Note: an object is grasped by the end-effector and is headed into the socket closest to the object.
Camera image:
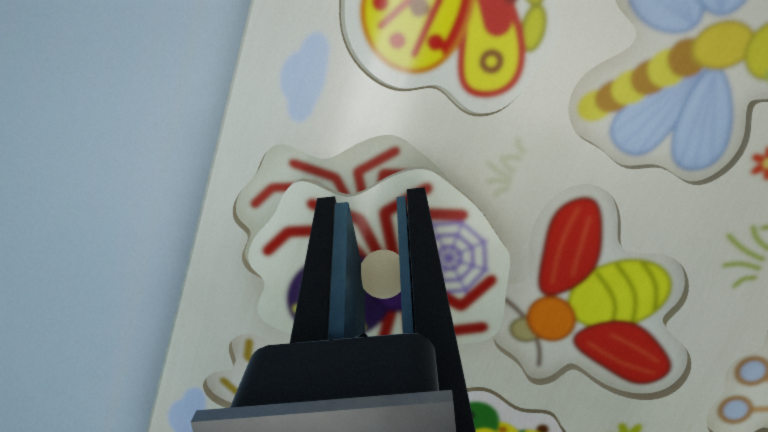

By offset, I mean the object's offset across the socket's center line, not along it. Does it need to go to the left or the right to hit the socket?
left

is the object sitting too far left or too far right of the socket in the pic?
too far right

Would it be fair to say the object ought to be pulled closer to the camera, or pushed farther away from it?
pulled

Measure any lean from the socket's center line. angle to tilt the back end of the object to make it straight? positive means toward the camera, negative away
-6°

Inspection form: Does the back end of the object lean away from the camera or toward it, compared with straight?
The back end leans 6° toward the camera.
